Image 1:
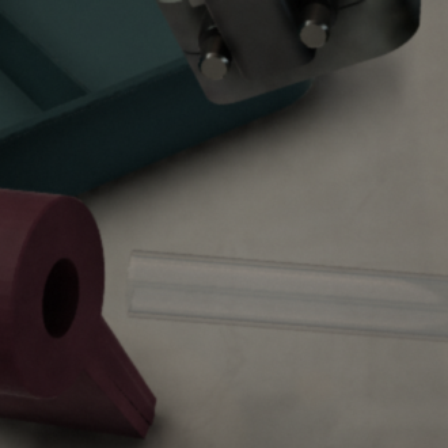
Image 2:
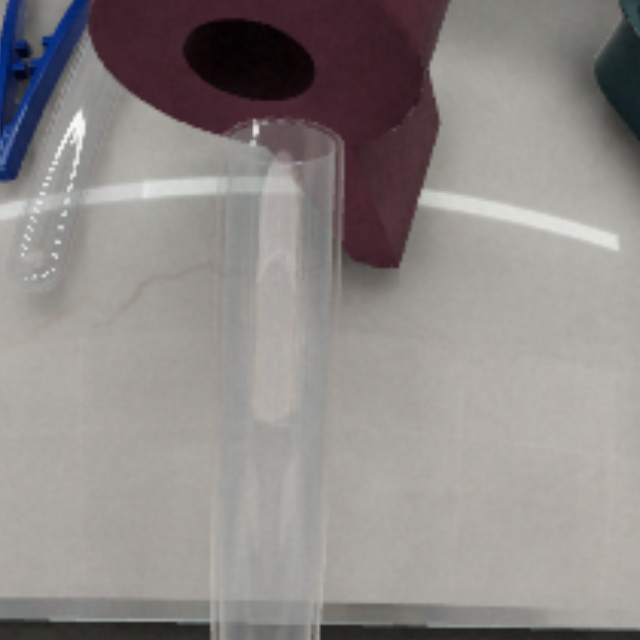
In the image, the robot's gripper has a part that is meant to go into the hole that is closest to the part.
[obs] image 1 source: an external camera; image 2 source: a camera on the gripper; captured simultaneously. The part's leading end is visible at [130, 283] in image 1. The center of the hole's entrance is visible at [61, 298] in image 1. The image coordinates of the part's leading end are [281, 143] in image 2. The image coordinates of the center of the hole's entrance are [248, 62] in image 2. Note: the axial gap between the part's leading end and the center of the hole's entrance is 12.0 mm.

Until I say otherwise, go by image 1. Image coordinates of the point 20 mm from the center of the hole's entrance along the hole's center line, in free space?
[151, 309]
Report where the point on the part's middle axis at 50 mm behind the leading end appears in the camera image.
[377, 303]
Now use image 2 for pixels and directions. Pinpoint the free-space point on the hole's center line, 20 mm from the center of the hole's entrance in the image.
[194, 181]
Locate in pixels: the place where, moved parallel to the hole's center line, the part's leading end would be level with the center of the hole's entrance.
[309, 76]
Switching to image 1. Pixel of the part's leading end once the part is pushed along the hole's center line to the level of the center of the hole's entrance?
[76, 277]
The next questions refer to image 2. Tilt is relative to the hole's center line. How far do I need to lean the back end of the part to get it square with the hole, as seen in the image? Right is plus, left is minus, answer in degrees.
-16°
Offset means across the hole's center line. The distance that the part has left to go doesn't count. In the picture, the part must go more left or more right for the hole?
More left
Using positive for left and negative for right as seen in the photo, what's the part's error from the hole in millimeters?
-7.4 mm
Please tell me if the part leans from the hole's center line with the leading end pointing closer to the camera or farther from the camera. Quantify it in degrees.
closer, 6°
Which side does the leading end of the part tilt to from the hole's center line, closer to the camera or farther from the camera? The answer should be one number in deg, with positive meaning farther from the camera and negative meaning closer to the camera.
-6
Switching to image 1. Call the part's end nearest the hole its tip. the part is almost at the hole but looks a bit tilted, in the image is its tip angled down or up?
its tip is angled down.
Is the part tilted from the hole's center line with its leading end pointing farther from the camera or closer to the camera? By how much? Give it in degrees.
closer, 17°
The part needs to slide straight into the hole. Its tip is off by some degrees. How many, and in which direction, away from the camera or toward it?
17 degrees, toward the camera.
